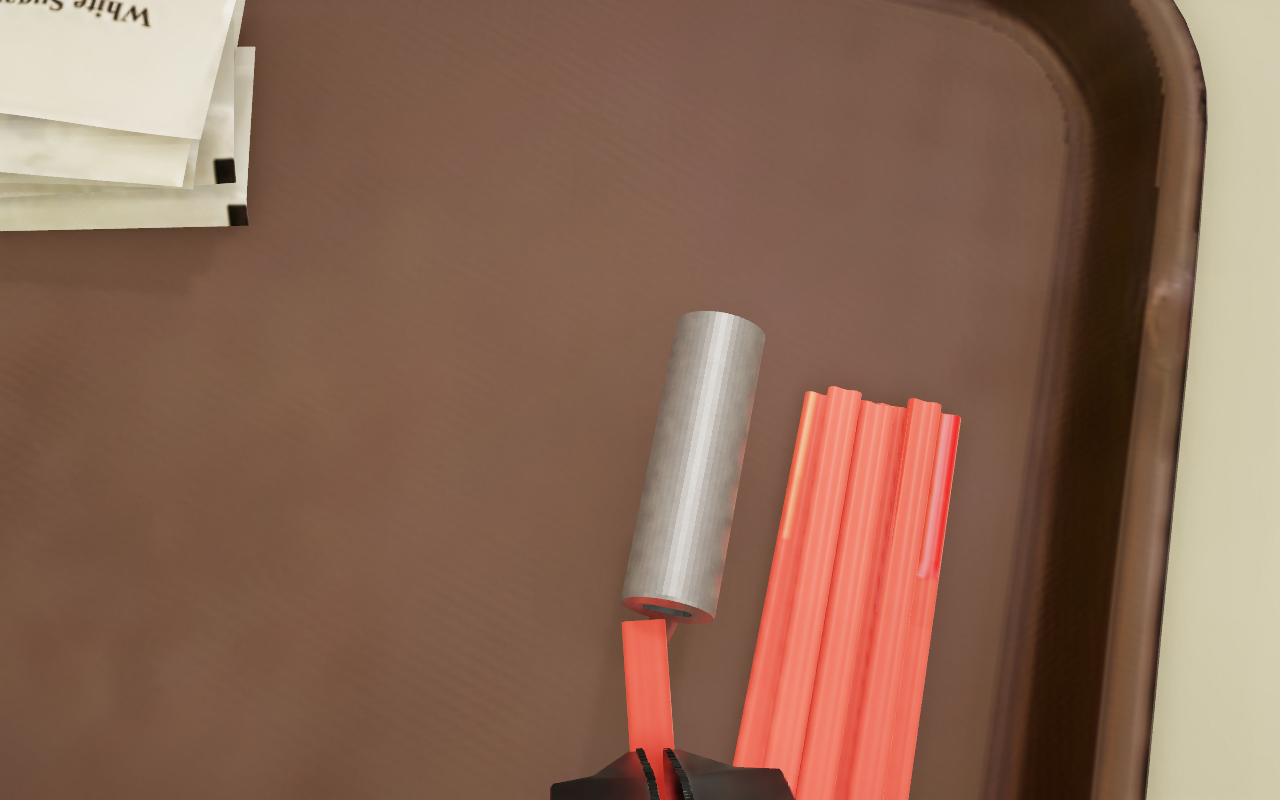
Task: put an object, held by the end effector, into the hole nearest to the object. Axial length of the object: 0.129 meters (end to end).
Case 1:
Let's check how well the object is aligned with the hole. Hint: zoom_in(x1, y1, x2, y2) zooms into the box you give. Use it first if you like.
zoom_in(560, 530, 830, 800)
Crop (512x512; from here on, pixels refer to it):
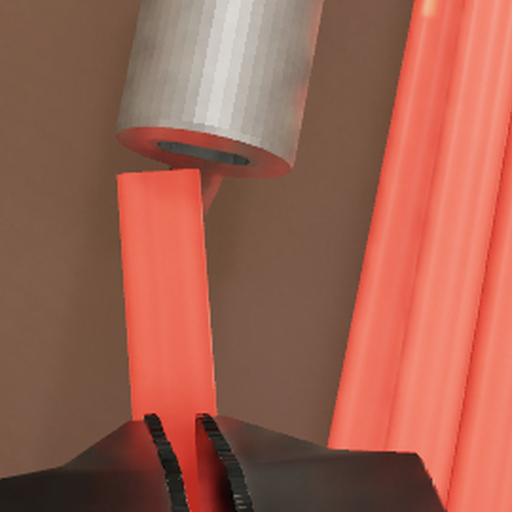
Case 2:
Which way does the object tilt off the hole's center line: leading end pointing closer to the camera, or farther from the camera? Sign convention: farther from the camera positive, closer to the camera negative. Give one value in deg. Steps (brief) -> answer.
If it were straight, the object would be seen about 78° from end-on
It's seen about 85° from end-on
Its back end leans 85 - 78 = 7° farther from the camera, so its leading end points closer to the camera
Final answer: -7
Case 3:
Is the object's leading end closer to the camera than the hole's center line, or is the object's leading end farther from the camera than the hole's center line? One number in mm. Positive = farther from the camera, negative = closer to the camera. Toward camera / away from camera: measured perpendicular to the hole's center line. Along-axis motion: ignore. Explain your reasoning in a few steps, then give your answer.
Leading end at (158, 172), hole at (203, 153)
Gap along the axis ≈ 1.6 mm
Pushed straight in, it lands at (162, 153)
Its miss has a component of 8.1 px farther from the camera
Scale that way ≈ 2.79 px/mm
Offset = 8.1 / 2.79 = 2.9 mm
Final answer: 2.9
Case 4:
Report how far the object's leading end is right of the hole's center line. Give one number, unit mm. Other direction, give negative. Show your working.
Leading end at (158, 172), hole at (203, 153)
Gap along the axis ≈ 1.6 mm
Pushed straight in, it lands at (162, 153)
Its miss has a component of 40.7 px left
Scale that way ≈ 12.61 px/mm
Offset = 40.7 / 12.61 = 3.2 mm
Final answer: -3.2
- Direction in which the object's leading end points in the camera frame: [-0.07, -0.97, 0.22]
